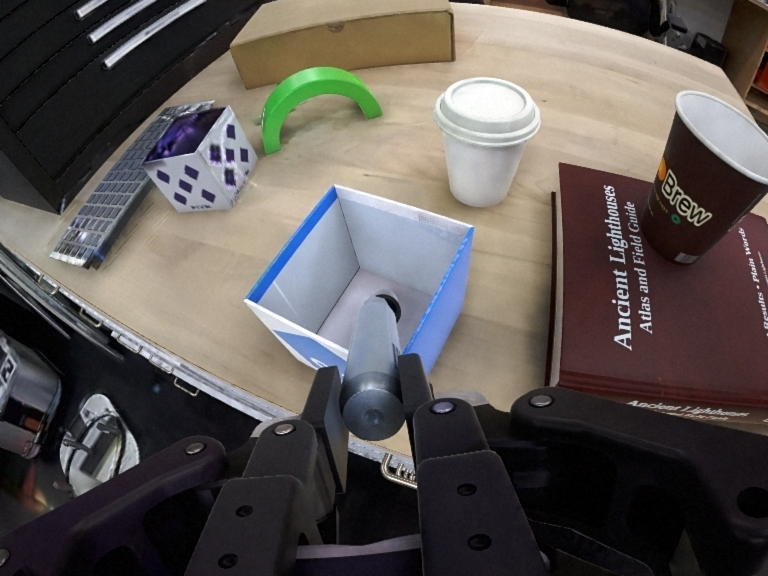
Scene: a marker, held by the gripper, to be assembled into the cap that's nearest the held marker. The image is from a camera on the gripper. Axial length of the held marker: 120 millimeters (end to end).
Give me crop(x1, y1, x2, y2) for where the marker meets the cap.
crop(310, 260, 410, 360)
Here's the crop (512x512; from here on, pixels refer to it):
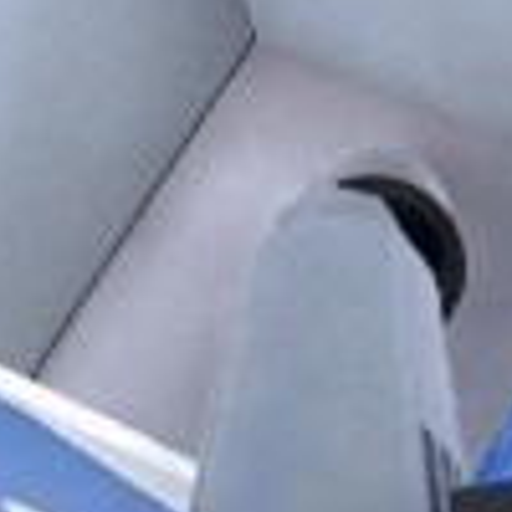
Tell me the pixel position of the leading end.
(337, 254)
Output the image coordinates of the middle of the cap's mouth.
(372, 269)
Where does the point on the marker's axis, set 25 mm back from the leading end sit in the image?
(335, 319)
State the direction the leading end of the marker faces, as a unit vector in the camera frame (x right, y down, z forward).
[-0.01, -0.20, 0.98]
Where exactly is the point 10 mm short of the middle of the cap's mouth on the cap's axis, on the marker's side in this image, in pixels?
(371, 286)
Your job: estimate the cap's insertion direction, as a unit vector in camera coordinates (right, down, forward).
[0.00, -0.12, 0.99]
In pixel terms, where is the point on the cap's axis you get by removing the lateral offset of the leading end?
(371, 282)
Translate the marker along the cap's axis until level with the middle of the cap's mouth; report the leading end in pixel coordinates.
(339, 242)
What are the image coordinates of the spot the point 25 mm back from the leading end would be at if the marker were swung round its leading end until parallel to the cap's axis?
(331, 299)
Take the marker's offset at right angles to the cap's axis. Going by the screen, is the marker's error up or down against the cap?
The error is up on the screen.
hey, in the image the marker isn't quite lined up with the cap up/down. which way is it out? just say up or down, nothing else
up
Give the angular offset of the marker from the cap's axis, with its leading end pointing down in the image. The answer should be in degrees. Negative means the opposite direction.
-5
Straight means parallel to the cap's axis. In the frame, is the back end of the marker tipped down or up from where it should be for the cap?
down
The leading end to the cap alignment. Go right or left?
Right
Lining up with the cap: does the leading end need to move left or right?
Right
